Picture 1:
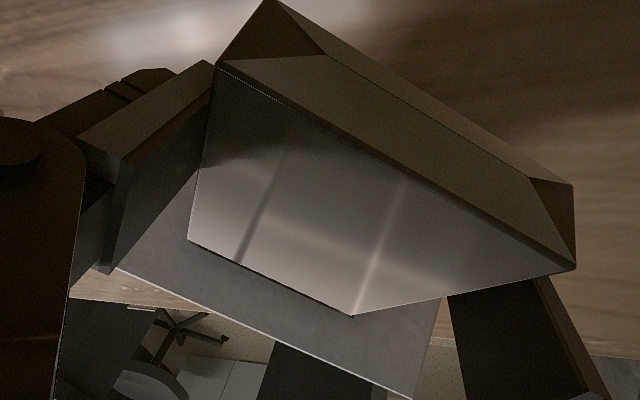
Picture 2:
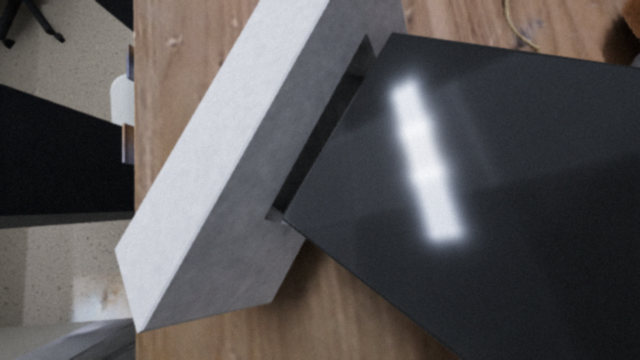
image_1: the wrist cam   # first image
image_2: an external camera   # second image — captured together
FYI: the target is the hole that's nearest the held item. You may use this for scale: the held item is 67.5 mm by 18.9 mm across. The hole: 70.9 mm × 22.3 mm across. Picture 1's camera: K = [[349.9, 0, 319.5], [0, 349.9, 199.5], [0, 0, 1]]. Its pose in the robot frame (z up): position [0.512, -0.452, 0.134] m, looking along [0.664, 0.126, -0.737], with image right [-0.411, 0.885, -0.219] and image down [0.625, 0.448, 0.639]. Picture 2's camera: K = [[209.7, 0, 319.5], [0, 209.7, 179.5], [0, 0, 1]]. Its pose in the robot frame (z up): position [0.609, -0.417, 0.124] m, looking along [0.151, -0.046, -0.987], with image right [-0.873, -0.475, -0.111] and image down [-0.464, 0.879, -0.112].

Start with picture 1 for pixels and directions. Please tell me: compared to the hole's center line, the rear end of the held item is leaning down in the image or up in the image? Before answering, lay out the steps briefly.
Leading end at (281, 257)
50 mm back along its center line: (334, 212)
If it were straight, that would be at (313, 235)
The difference has a component of 24.2 px up in the image
At about 3.85 px/mm, that's 24.2 / 3.85 = 6.3 mm
Its rear end leans asin(6.3 / 50) = 7° that way, so its leading end points down in the image
Final answer: Up
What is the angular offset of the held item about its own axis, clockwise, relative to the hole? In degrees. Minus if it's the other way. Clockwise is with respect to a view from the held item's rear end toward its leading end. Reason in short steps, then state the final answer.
Across its leading end, its midline runs from (199, 217) to (356, 293)
Matched to the hole, that would run from (199, 216) to (356, 294)
So it's rolled about 1° counterclockwise
Final answer: -1
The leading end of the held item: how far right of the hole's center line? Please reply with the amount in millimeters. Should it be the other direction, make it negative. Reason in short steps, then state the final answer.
Leading end at (281, 257), hole at (285, 255)
Gap along the axis ≈ 5.0 mm
Pushed straight in, it lands at (279, 258)
Its miss has a component of 6.0 px left
Scale that way ≈ 2.5 px/mm
Offset = 6.0 / 2.5 = 2.4 mm
Final answer: -2.4
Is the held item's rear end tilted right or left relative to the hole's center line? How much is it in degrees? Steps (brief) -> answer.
Leading end at (281, 257)
50 mm back along its center line: (334, 212)
If it were straight, that would be at (313, 235)
The difference has a component of 21.3 px right
At about 3.78 px/mm, that's 21.3 / 3.78 = 5.6 mm
Its rear end leans asin(5.6 / 50) = 6° that way, so its leading end points left
Final answer: Right, 6°
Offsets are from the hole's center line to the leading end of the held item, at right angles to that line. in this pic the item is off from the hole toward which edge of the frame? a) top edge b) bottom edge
b
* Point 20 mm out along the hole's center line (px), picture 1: (295, 249)
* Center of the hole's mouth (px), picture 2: (331, 139)
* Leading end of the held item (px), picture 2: (342, 135)
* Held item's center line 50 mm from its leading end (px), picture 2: (511, 209)
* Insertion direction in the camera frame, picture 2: [-0.72, -0.36, 0.59]
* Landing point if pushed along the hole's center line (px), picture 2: (331, 132)
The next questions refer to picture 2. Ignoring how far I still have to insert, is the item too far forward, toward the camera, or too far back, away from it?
It's too far forward.
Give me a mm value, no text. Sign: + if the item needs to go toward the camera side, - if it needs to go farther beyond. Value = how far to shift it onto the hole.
-1.4
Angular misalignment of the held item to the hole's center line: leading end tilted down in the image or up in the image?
Up
